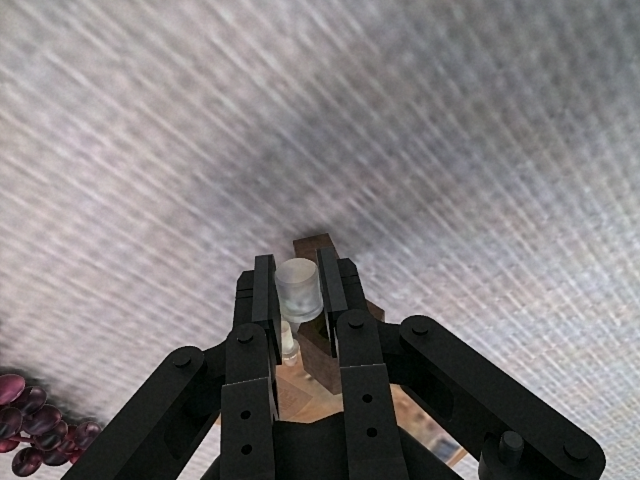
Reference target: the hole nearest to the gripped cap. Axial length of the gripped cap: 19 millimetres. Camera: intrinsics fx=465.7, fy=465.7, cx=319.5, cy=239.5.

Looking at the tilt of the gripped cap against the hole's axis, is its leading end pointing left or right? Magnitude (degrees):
left, 1°
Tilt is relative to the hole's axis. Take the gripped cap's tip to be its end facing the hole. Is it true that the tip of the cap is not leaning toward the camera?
No
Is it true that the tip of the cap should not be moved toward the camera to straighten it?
Yes
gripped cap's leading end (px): (301, 307)
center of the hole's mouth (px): (341, 320)
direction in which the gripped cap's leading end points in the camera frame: [0.09, 0.82, 0.56]
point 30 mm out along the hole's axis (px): (335, 265)
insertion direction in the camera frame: [0.10, 0.78, 0.61]
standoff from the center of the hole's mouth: 11.3 mm
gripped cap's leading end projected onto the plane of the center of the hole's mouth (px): (305, 326)
